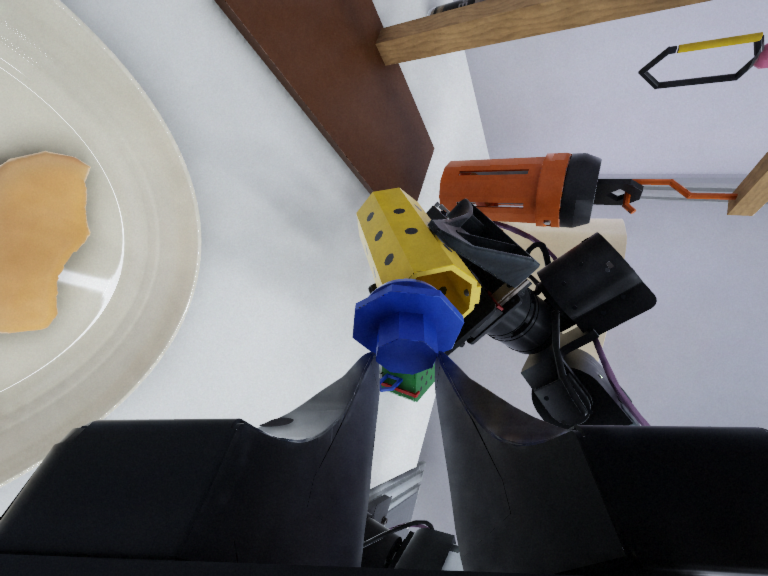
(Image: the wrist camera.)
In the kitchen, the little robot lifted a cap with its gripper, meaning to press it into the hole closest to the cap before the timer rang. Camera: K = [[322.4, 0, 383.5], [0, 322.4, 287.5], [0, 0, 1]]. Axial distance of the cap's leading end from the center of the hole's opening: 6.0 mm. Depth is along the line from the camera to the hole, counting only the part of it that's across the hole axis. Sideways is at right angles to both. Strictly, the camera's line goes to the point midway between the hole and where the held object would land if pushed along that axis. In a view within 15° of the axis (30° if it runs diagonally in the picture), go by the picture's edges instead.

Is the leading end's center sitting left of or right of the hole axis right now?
left
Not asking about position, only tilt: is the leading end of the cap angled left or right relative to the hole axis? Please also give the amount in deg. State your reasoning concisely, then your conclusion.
Leading end at (406, 305)
20 mm back along its center line: (406, 340)
If it were straight, that would be at (419, 336)
The difference has a component of 13.4 px left
At about 2.36 px/mm, that's 13.4 / 2.36 = 5.7 mm
Its back end leans asin(5.7 / 20) = 17° that way, so its leading end points right
So: right, 17°
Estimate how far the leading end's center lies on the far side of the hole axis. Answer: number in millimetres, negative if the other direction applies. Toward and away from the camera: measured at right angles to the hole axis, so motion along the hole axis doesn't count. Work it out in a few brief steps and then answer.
Leading end at (406, 305), hole at (433, 305)
Gap along the axis ≈ 6.0 mm
Pushed straight in, it lands at (402, 297)
Its miss has a component of 20.1 px toward the camera
Scale that way ≈ 1.45 px/mm
Offset = 20.1 / 1.45 = 13.9 mm
So: -13.9
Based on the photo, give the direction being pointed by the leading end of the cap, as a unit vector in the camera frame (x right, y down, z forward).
[0.05, -0.69, 0.72]
